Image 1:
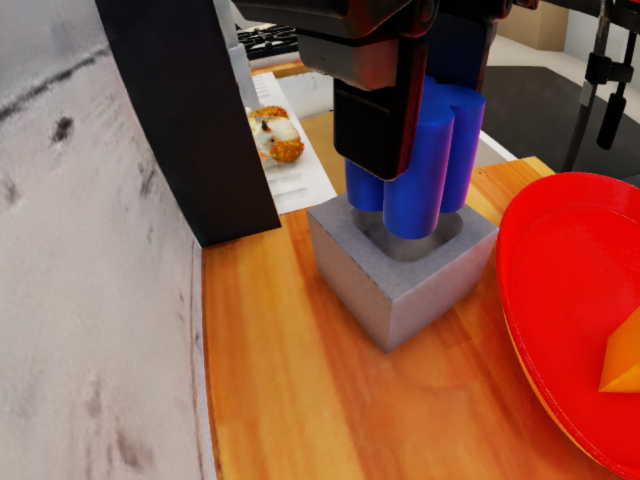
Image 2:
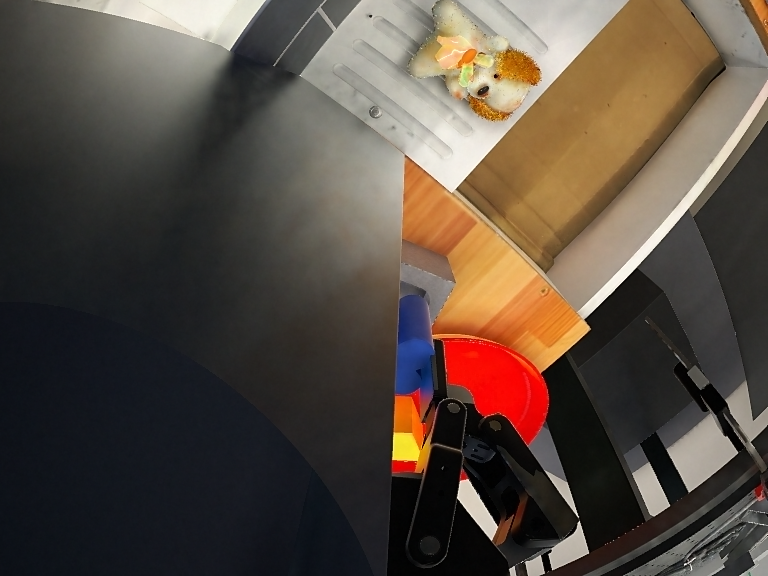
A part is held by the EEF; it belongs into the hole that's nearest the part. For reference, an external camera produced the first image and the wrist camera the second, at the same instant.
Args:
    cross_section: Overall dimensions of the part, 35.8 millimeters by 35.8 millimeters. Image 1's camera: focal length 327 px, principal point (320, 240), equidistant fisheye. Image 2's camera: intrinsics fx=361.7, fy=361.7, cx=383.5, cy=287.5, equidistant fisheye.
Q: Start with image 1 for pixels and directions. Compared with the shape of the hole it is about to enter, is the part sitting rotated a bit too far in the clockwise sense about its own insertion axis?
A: No
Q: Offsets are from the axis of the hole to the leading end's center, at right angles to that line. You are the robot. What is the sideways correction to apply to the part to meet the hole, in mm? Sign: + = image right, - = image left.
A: +0.7 mm
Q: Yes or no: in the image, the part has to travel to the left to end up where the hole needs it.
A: No
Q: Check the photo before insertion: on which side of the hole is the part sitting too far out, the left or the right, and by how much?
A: The left, 0.7 mm
